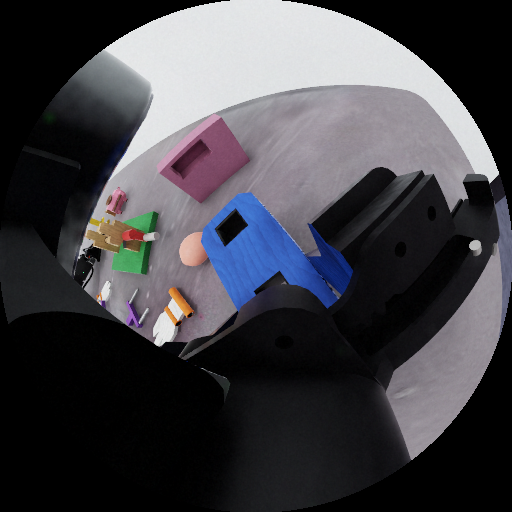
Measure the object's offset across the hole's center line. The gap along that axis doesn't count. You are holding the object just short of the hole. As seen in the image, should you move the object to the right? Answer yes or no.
Yes
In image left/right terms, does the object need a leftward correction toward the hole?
No
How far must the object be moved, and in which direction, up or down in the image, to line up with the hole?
7.5 mm down
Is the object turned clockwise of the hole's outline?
No.
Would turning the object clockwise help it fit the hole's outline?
Yes.
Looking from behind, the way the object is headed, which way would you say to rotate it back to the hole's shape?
Clockwise.
